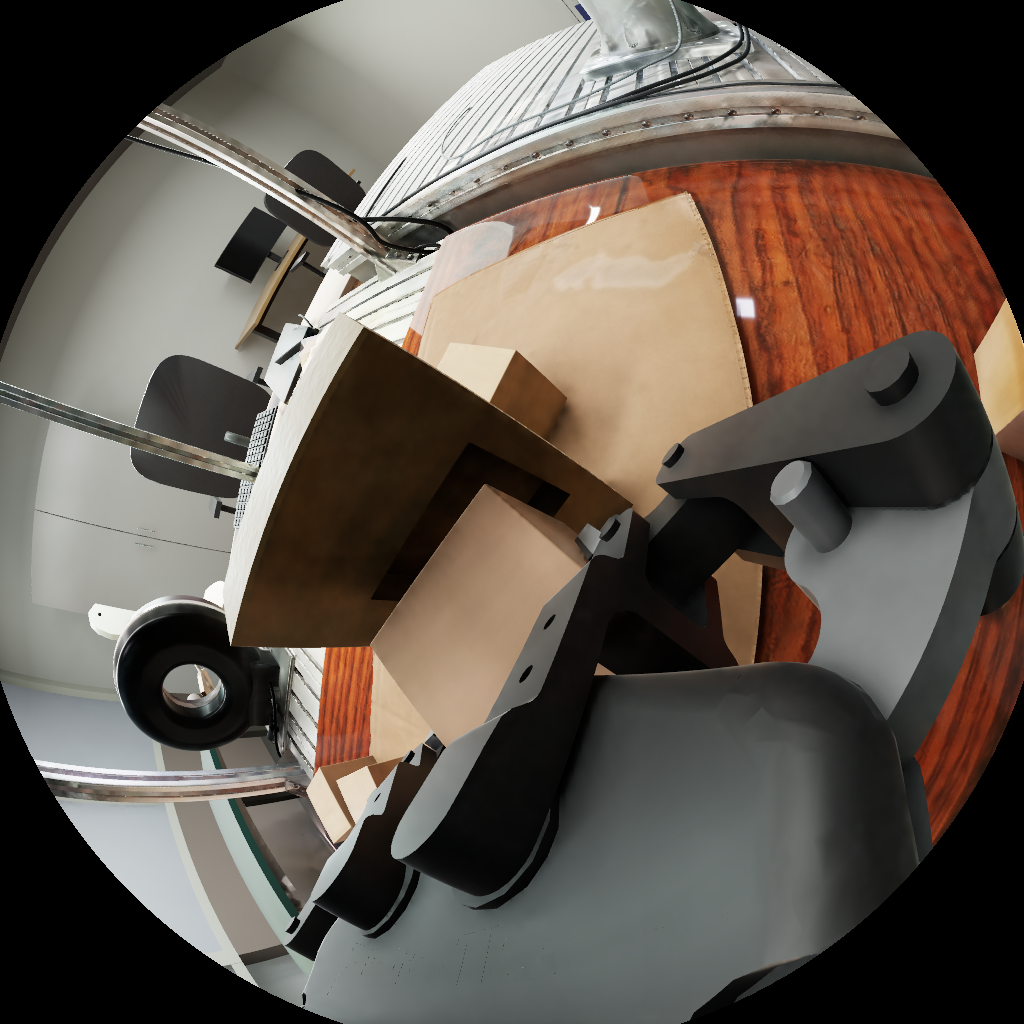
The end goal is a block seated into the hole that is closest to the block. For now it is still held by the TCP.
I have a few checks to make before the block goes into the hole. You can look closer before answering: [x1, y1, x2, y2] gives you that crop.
[280, 300, 720, 740]
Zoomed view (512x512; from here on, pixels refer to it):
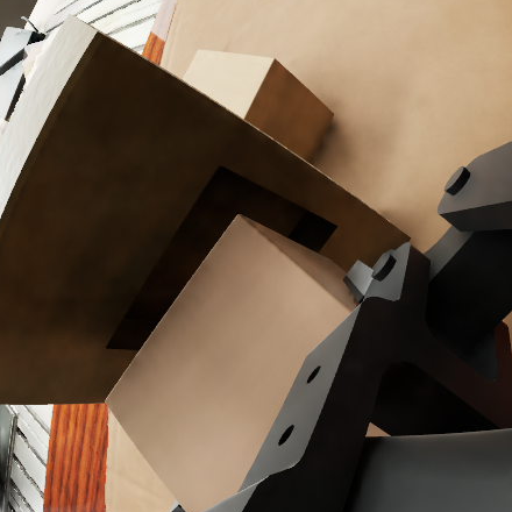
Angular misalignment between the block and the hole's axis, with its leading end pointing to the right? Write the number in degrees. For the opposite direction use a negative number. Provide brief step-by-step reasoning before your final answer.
Leading end at (231, 322)
20 mm back along its center line: (278, 371)
If it were straight, that would be at (272, 373)
The difference has a component of 5.2 px to the right
At about 3.76 px/mm, that's 5.2 / 3.76 = 1.4 mm
Its tail end leans asin(1.4 / 20) = 4° that way, so its leading end points to the left
=> -4
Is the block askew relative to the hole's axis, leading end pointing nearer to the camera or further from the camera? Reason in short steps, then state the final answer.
If it were straight, the block would be seen about 60° from end-on
It's seen about 66° from end-on
Its tail end leans 66 - 60 = 6° further from the camera, so its leading end points nearer to the camera
=> Nearer
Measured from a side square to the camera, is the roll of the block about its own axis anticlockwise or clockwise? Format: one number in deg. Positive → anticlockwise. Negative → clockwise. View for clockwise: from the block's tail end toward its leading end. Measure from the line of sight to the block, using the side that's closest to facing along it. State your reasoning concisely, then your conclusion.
Across its leading end, its midline runs from (176, 392) to (294, 240)
Square to the camera, that would run from (157, 391) to (304, 252)
So it's rolled about 21° anticlockwise
=> 21
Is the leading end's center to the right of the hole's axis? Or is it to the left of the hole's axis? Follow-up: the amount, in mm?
Left, 8.1 mm
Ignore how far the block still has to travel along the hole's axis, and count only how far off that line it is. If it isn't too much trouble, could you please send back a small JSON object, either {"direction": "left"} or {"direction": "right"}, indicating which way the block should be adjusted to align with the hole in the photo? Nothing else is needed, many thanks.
{"direction": "right"}
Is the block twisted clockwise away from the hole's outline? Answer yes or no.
Yes
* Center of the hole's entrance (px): (233, 281)
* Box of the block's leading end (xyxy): [103, 211, 329, 401]
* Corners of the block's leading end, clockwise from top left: (237, 211), (329, 258), (228, 385), (103, 401)
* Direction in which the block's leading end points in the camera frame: [-0.67, -0.58, 0.46]
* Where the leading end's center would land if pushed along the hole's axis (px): (211, 298)
